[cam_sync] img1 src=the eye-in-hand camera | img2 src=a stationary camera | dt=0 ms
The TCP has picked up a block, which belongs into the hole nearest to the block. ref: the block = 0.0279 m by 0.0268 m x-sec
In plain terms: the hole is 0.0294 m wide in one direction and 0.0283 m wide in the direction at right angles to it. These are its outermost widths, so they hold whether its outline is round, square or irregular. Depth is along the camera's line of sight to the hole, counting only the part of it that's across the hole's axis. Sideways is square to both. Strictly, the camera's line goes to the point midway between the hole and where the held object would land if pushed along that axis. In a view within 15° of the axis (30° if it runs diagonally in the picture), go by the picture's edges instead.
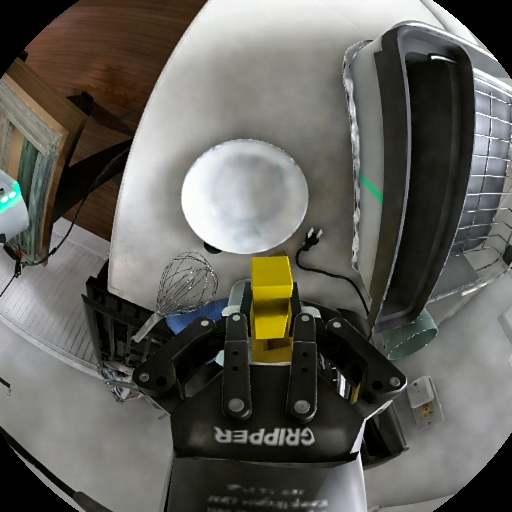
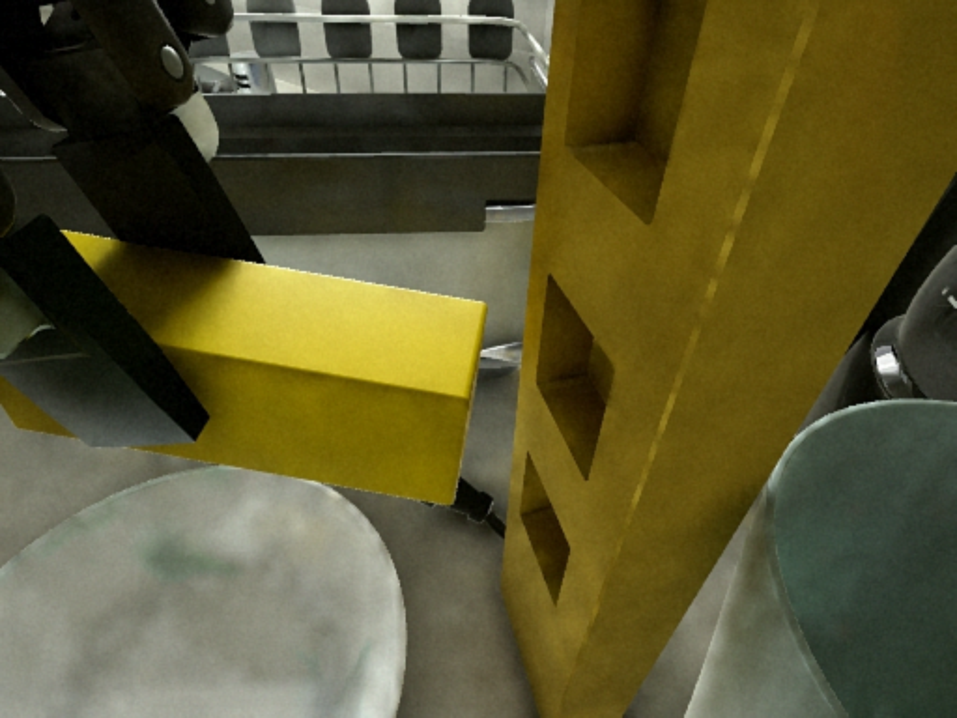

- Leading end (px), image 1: (268,326)
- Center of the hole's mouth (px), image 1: (275,336)
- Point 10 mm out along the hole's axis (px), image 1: (272,331)
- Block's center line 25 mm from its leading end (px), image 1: (269,313)
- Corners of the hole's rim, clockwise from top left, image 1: (262,327), (287,321), (290,345), (263,351)
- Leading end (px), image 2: (471,403)
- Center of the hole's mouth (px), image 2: (567,377)
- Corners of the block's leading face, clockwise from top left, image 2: (489,300), (472,404), (453,509), (469,402)
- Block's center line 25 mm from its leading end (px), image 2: (337,380)
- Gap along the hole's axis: 18.8 mm
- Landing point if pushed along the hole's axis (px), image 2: (566,386)
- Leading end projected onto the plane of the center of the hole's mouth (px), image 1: (275,334)
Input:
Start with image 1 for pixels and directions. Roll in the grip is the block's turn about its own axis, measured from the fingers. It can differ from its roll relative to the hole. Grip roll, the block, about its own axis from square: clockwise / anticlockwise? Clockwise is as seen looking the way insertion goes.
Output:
Anticlockwise
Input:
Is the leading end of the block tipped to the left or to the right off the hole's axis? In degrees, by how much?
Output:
16.8° left
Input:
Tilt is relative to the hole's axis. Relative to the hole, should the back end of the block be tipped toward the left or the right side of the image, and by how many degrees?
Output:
Toward the left side, 16.8 degrees
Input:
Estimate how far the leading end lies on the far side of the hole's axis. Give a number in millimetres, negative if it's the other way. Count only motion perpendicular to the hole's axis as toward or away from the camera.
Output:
2.0
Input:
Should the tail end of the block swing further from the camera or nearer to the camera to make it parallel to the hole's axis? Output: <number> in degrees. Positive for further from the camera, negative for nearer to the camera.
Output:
16.5
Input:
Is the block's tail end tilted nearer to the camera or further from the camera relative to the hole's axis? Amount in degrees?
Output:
16.5° nearer
